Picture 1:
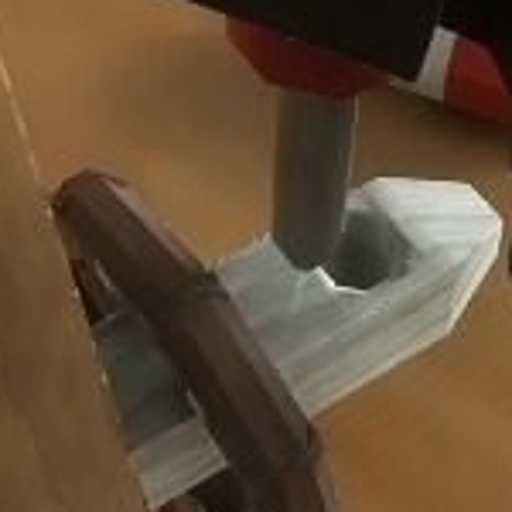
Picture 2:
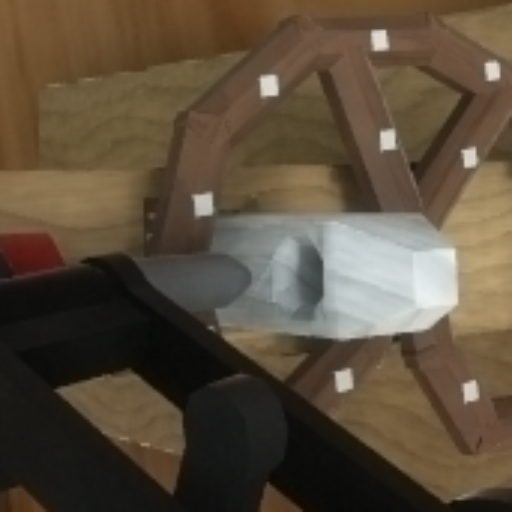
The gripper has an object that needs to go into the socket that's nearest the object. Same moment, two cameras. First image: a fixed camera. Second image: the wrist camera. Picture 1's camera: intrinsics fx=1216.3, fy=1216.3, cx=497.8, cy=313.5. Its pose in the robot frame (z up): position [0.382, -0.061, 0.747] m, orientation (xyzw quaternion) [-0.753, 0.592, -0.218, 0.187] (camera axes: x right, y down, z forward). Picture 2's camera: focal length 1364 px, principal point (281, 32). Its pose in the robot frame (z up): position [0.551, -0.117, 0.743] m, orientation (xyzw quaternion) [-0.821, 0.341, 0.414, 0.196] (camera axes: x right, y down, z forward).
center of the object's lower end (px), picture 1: (305, 261)
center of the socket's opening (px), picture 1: (357, 251)
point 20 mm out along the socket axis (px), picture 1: (360, 108)
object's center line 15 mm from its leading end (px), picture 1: (314, 149)
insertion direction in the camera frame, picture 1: [-0.11, 0.54, 0.83]
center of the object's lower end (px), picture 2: (246, 277)
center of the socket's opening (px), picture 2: (297, 276)
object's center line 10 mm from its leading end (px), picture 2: (175, 283)
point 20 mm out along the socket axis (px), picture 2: (142, 288)
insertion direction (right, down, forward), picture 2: [0.81, 0.04, 0.58]
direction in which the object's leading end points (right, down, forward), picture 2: [0.76, 0.04, 0.65]
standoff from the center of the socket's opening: 0.003 m
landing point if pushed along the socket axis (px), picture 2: (267, 275)
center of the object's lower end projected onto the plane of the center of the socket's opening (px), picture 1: (306, 280)
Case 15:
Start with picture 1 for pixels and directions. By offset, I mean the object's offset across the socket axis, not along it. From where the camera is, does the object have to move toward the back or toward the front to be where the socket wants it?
back
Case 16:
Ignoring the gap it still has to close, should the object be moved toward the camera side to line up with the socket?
No
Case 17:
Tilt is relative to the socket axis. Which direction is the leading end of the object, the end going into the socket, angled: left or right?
left
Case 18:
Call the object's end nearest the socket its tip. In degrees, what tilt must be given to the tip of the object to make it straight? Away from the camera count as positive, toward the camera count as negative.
+2.5°
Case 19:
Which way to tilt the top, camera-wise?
Toward the camera.
